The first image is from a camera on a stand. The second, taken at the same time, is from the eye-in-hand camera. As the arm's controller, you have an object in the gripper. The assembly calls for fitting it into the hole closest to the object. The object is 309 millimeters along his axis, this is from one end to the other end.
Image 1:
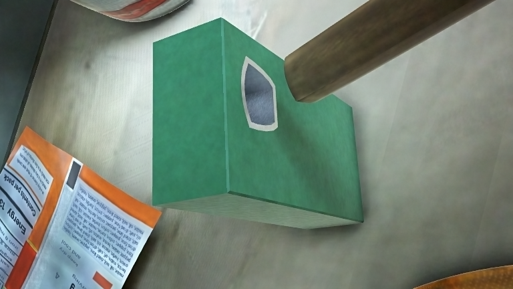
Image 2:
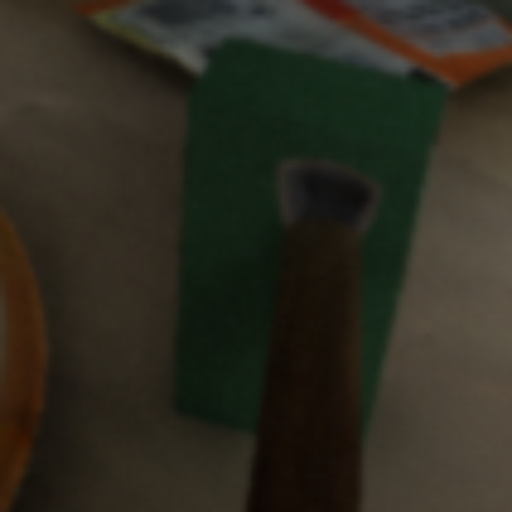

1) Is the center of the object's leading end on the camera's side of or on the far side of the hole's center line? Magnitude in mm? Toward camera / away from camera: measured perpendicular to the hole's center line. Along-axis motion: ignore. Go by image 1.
2.9 mm to the far side
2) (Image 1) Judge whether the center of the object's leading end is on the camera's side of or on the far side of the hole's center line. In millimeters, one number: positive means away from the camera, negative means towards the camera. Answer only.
2.9
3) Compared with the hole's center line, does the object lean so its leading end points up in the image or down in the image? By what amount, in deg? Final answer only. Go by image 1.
14° down
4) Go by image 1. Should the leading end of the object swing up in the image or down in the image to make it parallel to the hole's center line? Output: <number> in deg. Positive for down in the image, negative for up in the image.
-14
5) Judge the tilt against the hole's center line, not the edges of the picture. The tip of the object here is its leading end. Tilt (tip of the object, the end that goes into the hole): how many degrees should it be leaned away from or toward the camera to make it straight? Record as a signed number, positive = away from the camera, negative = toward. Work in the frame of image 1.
-6°
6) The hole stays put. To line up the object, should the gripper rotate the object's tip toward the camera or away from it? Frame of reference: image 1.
Rotate the tip 6° toward the camera.
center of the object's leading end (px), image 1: (298, 83)
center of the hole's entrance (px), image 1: (259, 97)
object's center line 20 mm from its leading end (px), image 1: (355, 49)
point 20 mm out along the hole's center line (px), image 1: (321, 80)
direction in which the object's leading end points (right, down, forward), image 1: [-0.71, 0.39, 0.59]
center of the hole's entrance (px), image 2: (326, 200)
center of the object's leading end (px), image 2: (321, 246)
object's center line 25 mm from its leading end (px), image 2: (315, 313)
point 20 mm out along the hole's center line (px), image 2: (302, 260)
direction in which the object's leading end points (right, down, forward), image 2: [0.09, -0.53, 0.84]
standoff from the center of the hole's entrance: 11.9 mm
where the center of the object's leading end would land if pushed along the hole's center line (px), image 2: (334, 211)
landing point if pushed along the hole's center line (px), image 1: (263, 93)
